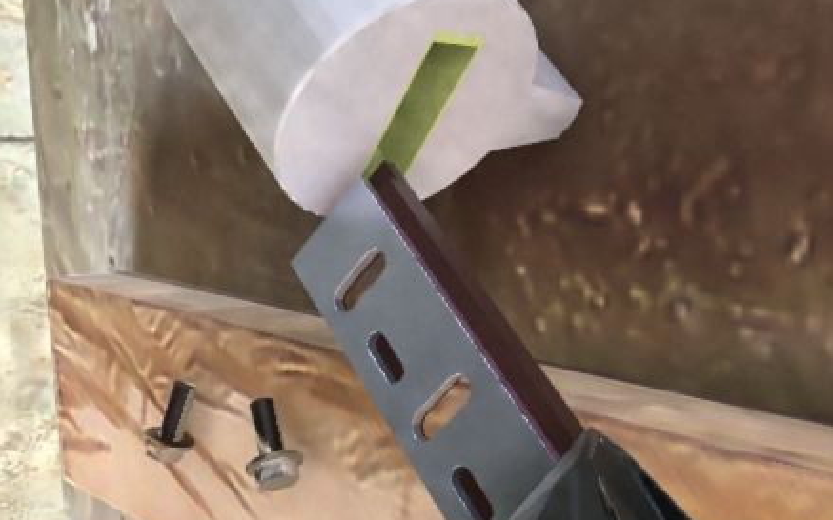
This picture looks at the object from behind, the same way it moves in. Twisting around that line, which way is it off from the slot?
Clockwise.
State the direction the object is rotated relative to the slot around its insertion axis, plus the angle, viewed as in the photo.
clockwise, 16°
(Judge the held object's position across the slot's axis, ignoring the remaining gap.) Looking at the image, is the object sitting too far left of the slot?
Yes
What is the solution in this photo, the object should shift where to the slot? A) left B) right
B
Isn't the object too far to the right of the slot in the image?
No
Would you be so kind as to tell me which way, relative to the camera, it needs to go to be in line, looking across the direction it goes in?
Toward the camera
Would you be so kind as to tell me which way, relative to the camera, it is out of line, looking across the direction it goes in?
Away from the camera
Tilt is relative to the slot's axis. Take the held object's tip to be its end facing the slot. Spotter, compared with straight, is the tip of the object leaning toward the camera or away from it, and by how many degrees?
Away from the camera, 6°
